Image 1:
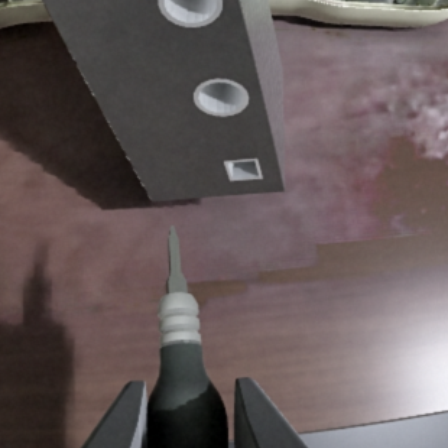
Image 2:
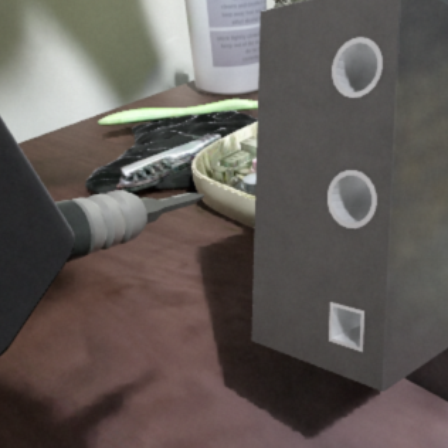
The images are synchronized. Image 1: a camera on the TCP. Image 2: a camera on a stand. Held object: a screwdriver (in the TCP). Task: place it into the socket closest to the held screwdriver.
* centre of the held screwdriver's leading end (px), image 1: (172, 226)
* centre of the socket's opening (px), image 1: (221, 98)
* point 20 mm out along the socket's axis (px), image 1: (216, 167)
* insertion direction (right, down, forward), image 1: [0.08, -0.86, 0.50]
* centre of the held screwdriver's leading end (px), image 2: (203, 195)
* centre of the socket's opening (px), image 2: (351, 199)
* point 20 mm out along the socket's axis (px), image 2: (292, 203)
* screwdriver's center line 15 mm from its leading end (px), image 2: (133, 213)
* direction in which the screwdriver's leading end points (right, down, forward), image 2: [0.57, -0.17, 0.81]
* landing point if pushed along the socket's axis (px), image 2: (322, 189)
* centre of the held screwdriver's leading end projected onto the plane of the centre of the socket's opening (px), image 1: (186, 97)

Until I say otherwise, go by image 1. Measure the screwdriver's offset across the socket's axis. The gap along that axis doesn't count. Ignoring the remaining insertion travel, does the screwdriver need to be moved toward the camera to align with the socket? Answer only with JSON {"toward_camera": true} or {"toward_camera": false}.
{"toward_camera": true}

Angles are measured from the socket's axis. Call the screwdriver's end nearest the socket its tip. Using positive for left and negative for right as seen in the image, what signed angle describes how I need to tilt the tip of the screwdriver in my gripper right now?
-9°

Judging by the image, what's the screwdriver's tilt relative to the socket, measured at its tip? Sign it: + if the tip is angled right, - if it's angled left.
-9°

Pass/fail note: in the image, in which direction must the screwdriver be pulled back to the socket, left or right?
Right

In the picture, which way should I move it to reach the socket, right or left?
right

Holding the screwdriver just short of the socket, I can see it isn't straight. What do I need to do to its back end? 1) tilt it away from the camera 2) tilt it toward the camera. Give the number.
2
